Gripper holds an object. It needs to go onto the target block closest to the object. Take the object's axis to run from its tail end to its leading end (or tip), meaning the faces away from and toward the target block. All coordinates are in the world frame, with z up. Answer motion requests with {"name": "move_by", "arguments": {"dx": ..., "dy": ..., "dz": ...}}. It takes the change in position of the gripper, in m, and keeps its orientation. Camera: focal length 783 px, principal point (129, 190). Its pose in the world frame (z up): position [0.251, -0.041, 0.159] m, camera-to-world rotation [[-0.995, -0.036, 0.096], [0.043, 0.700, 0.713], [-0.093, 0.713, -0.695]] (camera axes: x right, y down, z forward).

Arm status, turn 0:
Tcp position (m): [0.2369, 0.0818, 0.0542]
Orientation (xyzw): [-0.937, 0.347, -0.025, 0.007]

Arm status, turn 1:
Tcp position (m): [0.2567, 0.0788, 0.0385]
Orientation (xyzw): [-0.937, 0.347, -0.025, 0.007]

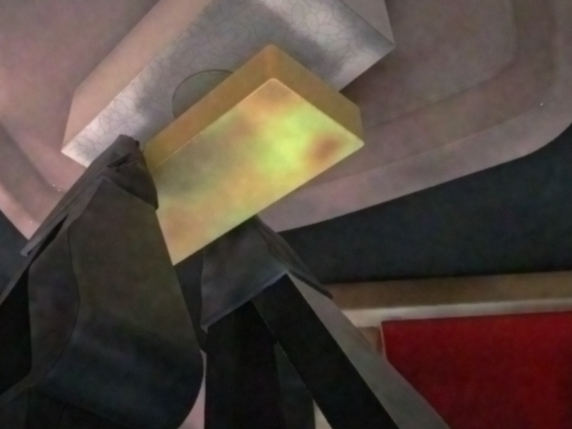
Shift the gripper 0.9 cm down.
{"name": "move_by", "arguments": {"dx": 0.0000, "dy": 0.0000, "dz": -0.0090}}
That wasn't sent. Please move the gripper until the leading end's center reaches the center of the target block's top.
{"name": "move_by", "arguments": {"dx": -0.0059, "dy": -0.0095, "dz": -0.0109}}
